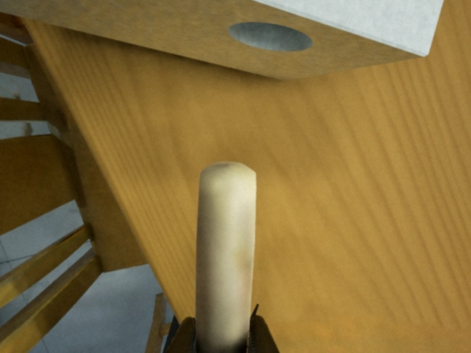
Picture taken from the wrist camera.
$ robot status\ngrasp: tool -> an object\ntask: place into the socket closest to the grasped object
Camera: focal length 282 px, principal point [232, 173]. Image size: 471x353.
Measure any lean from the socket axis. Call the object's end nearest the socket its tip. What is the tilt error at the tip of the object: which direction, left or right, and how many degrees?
Left, 7°
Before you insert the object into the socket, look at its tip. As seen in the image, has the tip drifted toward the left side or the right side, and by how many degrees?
The left side, 7 degrees
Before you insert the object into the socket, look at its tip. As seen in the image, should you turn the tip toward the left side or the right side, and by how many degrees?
The right side, 7 degrees
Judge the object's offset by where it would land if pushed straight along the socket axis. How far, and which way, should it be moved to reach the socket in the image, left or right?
4.2 mm right
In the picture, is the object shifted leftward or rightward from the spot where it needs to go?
It's shifted leftward.
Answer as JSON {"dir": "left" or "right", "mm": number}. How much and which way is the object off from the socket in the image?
{"dir": "left", "mm": 4.2}
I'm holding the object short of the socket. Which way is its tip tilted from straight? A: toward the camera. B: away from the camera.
A
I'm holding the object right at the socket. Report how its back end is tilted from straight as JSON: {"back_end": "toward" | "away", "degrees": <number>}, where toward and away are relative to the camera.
{"back_end": "away", "degrees": 9}
